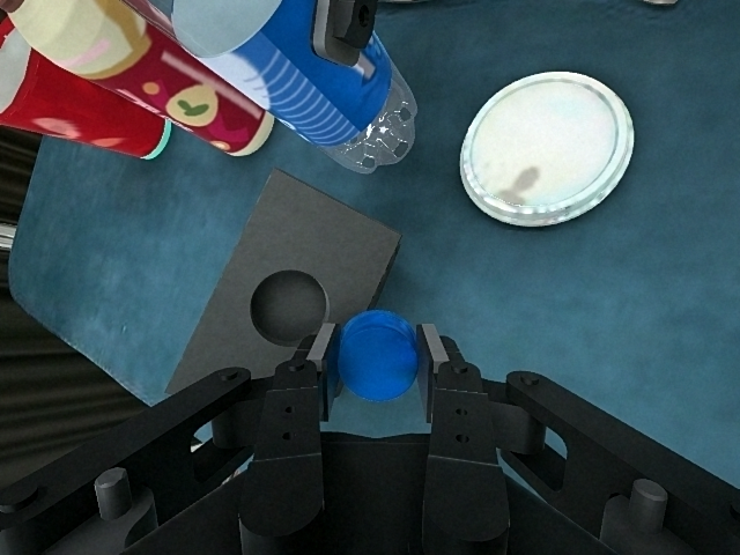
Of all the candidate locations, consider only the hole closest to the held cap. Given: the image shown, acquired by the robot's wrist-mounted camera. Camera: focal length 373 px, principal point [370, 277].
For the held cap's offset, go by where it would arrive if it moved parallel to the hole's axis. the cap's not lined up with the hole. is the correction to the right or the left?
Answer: to the left
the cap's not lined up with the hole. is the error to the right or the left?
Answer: to the right
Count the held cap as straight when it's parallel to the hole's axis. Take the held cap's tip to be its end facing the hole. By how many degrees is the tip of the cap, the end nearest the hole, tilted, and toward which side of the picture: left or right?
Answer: 16° to the right
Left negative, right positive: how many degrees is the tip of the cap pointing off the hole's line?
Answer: 16°
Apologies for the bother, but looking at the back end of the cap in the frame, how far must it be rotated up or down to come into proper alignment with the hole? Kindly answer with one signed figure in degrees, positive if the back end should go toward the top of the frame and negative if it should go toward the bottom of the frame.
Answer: +9°
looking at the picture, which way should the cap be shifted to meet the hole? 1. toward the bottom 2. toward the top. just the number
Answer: 2
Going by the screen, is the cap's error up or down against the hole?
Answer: The error is down on the screen.
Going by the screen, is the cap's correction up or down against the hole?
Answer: The correction is up on the screen.
